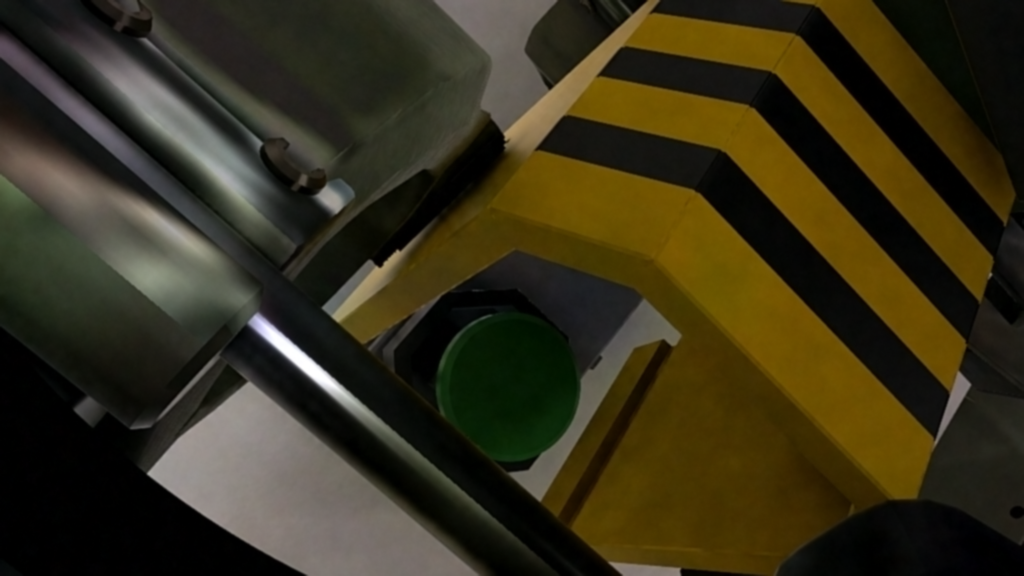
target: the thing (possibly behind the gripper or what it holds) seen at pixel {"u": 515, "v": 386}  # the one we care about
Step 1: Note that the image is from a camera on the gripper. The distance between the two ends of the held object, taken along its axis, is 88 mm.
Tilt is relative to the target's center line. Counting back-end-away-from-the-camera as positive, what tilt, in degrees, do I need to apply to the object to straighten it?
-8 degrees
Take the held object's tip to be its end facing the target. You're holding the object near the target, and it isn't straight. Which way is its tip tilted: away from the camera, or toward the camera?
toward
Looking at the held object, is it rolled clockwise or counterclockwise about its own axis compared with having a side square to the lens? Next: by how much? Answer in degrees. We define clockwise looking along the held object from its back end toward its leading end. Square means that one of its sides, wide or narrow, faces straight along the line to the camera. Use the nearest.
counterclockwise, 29 degrees
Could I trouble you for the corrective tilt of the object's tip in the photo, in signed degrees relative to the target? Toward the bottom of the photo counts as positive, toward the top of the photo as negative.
-12°
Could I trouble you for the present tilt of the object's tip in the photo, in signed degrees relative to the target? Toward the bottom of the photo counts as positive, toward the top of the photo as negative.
+12°
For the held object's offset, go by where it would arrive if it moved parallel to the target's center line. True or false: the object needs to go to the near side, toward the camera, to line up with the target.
False
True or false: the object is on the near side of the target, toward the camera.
True
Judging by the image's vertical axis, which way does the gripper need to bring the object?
Down
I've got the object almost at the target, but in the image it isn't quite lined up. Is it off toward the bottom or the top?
top
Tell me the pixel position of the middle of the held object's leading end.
(494, 358)
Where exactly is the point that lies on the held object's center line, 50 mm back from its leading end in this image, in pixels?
(647, 298)
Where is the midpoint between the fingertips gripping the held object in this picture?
(602, 306)
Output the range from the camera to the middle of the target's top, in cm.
16.8 cm
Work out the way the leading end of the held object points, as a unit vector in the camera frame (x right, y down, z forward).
[-0.46, 0.25, 0.85]
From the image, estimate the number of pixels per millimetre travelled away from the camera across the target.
4.4
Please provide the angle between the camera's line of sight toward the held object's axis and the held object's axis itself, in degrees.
28 degrees
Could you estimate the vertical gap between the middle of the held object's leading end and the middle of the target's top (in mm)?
10.0 mm
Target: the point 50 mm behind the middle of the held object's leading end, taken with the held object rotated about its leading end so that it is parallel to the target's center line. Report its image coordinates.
(603, 366)
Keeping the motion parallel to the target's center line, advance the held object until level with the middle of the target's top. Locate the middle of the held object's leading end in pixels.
(479, 357)
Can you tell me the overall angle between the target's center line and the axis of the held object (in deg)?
14 degrees
